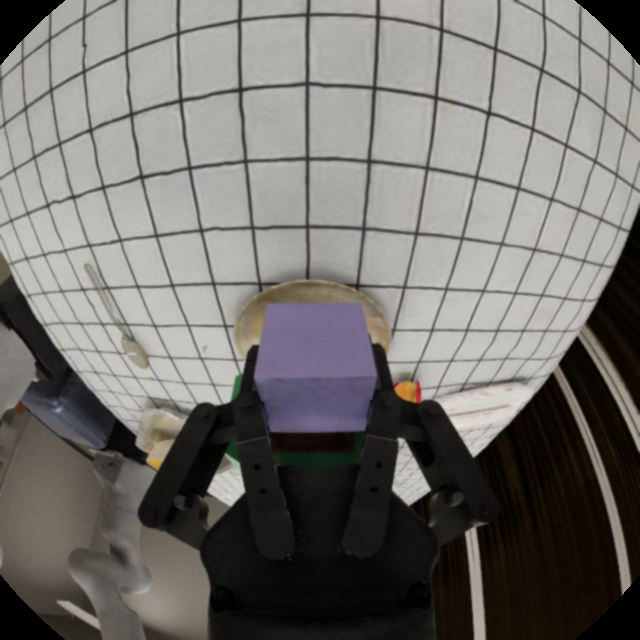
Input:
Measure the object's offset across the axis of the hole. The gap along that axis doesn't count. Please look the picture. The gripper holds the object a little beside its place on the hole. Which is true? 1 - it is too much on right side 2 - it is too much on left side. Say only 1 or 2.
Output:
1

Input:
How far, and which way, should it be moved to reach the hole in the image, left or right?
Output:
8 mm left

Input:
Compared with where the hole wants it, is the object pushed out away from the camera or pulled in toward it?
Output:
Pushed out

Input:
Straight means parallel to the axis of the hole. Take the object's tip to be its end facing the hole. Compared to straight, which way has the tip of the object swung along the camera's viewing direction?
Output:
Toward the camera
